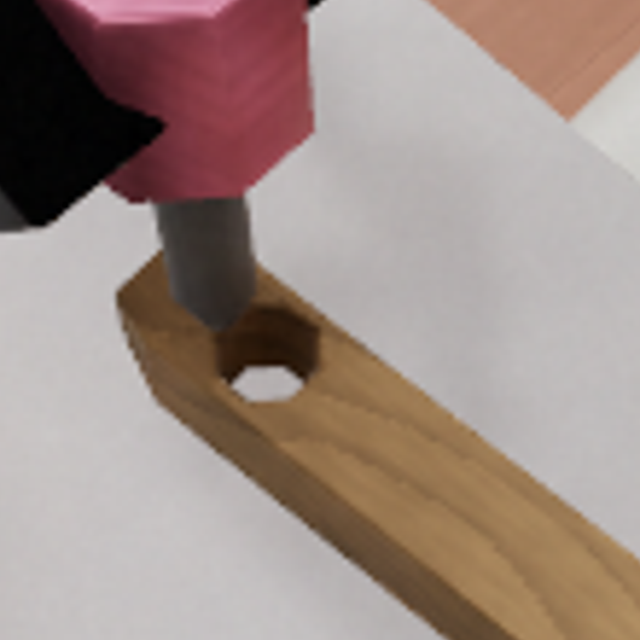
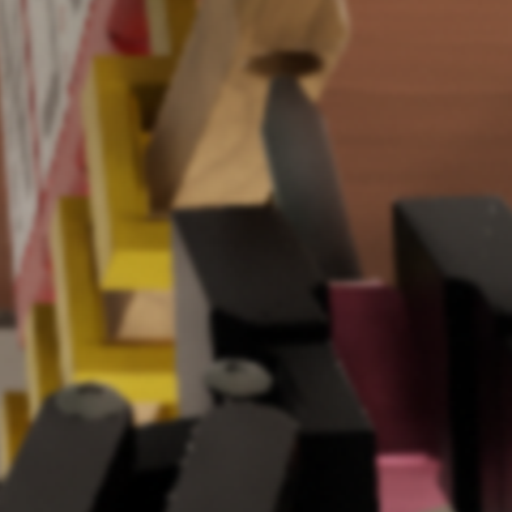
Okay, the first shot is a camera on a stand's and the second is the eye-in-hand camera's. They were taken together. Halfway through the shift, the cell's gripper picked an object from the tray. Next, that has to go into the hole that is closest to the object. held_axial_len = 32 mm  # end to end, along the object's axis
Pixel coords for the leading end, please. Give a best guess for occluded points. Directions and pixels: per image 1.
[220, 318]
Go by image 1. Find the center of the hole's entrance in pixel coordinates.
[267, 353]
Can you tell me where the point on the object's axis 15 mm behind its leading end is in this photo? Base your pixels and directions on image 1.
[194, 161]
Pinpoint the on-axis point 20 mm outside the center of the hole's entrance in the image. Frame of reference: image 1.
[272, 183]
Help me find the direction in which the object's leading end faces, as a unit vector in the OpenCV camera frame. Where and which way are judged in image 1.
[-0.05, 0.59, 0.81]
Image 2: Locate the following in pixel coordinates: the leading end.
[281, 78]
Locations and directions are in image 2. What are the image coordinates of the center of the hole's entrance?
[283, 64]
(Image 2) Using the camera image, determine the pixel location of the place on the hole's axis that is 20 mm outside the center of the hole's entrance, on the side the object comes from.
[322, 319]
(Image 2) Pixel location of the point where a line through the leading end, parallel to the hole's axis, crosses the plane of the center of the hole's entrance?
[277, 52]
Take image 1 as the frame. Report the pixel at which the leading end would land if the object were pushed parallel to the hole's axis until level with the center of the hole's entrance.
[221, 334]
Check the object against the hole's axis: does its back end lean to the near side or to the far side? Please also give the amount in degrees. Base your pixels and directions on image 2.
7.6° to the near side
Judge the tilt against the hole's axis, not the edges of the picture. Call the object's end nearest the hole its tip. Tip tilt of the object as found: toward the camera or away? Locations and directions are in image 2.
As found, the tip is tilted 7.6° away from the camera.
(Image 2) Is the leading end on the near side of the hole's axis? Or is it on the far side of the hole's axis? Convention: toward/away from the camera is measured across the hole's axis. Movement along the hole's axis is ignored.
Near side
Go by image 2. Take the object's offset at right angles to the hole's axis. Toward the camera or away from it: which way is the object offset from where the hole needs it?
Toward
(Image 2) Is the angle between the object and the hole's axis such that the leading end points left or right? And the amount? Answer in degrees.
4.0° left
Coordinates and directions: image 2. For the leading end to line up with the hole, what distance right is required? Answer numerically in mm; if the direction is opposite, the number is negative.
0.3
